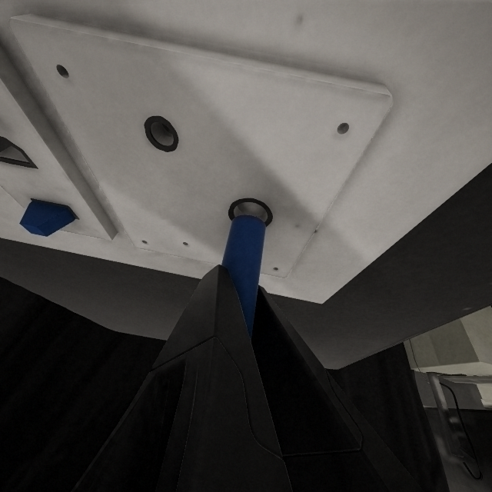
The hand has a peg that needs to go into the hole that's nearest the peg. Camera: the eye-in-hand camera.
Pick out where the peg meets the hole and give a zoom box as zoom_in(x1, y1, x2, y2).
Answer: zoom_in(190, 150, 340, 300)
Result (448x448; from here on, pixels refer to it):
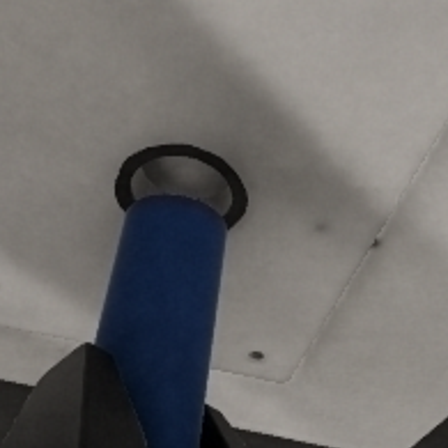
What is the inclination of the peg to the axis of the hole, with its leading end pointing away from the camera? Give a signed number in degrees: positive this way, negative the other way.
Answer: -6
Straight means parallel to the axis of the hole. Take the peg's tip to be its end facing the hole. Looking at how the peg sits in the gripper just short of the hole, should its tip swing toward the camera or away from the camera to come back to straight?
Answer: Its tip should swing 6° away from the camera.
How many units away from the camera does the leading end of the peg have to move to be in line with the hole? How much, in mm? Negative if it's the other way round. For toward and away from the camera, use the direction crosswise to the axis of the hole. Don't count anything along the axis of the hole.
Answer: 2.3
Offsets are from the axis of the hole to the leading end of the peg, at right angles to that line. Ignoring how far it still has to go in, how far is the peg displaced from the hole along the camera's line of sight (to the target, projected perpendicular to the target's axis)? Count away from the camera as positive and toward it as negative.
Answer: -2.3 mm
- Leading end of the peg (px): [175, 225]
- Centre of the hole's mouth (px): [180, 196]
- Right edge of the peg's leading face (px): [227, 235]
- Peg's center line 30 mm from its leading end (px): [141, 409]
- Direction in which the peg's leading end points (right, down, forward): [0.16, -0.85, 0.50]
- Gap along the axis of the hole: 8.6 mm
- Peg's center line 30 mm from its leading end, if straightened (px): [137, 399]
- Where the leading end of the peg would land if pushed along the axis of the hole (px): [184, 186]
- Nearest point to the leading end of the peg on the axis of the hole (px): [172, 234]
